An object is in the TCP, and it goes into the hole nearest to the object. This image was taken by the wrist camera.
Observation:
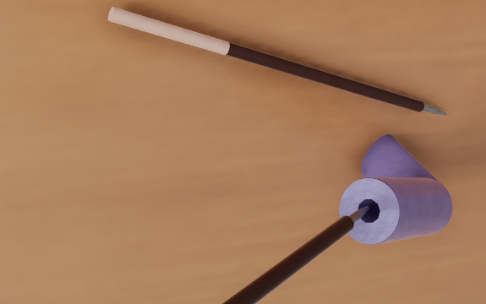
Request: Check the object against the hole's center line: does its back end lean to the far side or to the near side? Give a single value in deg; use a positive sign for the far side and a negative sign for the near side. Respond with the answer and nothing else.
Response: 5
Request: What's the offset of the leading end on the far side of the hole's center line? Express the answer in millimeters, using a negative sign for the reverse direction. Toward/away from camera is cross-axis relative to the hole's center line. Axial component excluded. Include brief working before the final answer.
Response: Leading end at (368, 206), hole at (368, 211)
Gap along the axis ≈ 4.0 mm
Pushed straight in, it lands at (374, 206)
Its miss has a component of 6.6 px to the near side
Scale that way ≈ 3.57 px/mm
Offset = 6.6 / 3.57 = 1.8 mm
Final answer: -1.8
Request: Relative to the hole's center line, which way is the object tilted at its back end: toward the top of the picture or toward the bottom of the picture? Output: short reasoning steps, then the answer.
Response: Leading end at (368, 206)
50 mm back along its center line: (259, 288)
If it were straight, that would be at (266, 214)
The difference has a component of 74.2 px toward the bottom of the picture
At about 5.07 px/mm, that's 74.2 / 5.07 = 14.6 mm
Its back end leans asin(14.6 / 50) = 17° that way, so its leading end points toward the top of the picture
Final answer: down
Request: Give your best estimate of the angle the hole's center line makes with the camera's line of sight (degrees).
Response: 24
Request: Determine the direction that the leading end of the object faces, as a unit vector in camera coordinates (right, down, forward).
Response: [0.51, -0.22, 0.83]
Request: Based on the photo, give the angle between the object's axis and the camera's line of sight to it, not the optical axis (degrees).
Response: 33
